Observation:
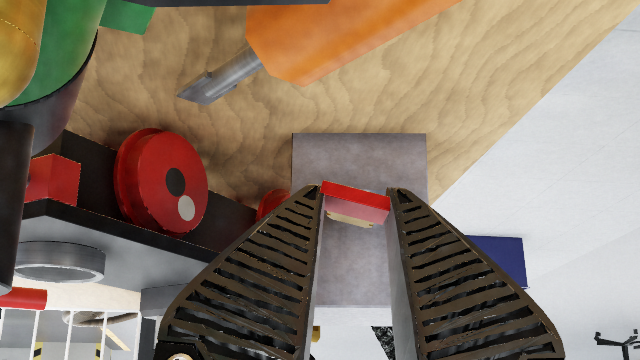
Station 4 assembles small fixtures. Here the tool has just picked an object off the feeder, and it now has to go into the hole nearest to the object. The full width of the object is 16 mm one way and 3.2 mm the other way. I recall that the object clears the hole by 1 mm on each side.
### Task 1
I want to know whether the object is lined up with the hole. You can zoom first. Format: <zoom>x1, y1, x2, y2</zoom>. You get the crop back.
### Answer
<zoom>280, 150, 430, 300</zoom>
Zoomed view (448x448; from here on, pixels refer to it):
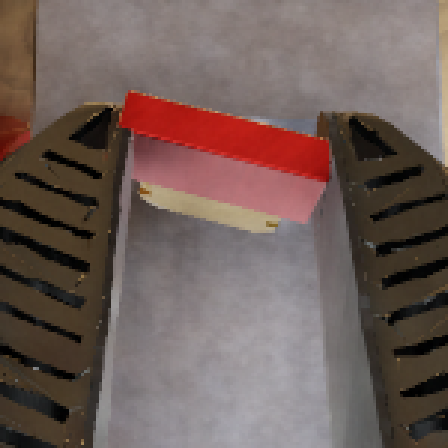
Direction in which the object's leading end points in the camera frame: [-0.01, 0.24, 0.97]
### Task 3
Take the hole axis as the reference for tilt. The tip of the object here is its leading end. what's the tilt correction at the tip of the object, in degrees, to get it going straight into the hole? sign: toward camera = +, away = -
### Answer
+5°
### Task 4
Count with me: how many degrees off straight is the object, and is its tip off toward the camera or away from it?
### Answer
5 degrees, away from the camera.
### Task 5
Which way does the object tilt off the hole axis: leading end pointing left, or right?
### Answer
Left
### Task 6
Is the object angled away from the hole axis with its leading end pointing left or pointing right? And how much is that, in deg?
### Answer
Left, 2°
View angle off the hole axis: 18°
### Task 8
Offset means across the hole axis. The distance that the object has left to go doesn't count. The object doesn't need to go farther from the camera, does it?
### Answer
Yes, it does.
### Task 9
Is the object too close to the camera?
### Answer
Yes.
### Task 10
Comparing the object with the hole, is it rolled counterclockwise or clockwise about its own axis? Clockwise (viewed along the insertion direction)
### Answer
Clockwise
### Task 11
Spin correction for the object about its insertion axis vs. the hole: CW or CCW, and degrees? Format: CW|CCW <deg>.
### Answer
CCW 14
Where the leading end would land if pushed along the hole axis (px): [206, 236]
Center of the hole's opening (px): [225, 144]
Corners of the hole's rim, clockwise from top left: [127, 117], [323, 118], [324, 172], [126, 171]
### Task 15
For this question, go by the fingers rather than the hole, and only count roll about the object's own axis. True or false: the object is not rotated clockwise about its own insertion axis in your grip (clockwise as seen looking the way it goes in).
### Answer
False
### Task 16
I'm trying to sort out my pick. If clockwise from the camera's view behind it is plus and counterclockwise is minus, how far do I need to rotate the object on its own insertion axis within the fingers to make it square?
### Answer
-13°
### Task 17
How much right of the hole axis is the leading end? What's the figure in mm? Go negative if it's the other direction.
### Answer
-1.0
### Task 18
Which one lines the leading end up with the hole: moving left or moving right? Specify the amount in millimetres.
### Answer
Right, 1.0 mm
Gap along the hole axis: 9.7 mm
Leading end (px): [208, 206]
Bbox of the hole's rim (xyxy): [126, 117, 324, 172]
